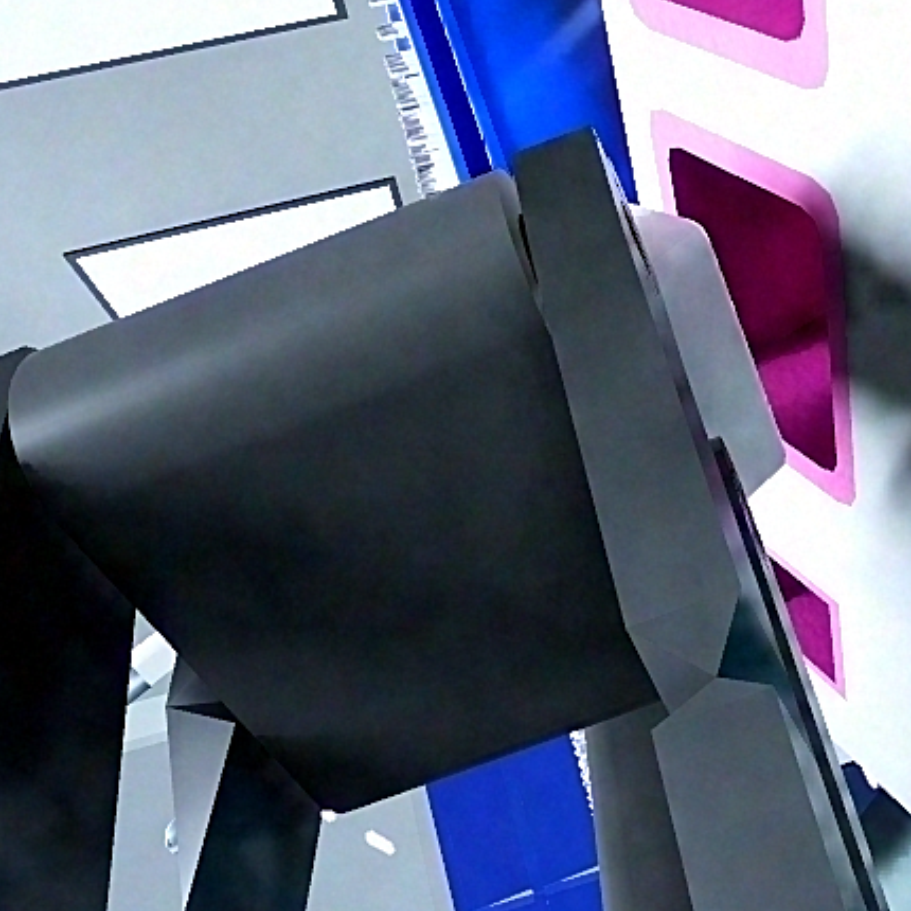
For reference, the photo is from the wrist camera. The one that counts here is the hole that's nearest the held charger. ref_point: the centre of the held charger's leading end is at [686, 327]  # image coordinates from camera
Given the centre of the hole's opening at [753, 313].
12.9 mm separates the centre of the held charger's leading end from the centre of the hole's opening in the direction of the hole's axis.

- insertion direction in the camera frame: [0.79, -0.47, 0.39]
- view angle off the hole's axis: 61.4 deg
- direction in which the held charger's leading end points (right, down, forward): [0.71, -0.59, 0.39]
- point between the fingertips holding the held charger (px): [588, 405]
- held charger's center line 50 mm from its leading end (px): [360, 593]
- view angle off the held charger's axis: 64.7 deg

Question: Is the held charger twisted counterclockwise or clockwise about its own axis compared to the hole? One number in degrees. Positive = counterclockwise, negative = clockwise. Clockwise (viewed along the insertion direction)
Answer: 8.2

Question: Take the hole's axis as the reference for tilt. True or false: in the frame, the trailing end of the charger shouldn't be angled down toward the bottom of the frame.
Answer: True

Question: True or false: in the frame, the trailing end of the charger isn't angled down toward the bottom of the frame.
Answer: False

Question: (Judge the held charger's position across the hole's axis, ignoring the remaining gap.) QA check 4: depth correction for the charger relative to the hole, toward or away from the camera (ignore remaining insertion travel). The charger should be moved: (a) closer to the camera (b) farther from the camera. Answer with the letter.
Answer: b
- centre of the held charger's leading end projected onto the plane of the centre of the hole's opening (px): [764, 282]
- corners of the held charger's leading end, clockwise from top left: [574, 183], [706, 218], [795, 467], [671, 409]
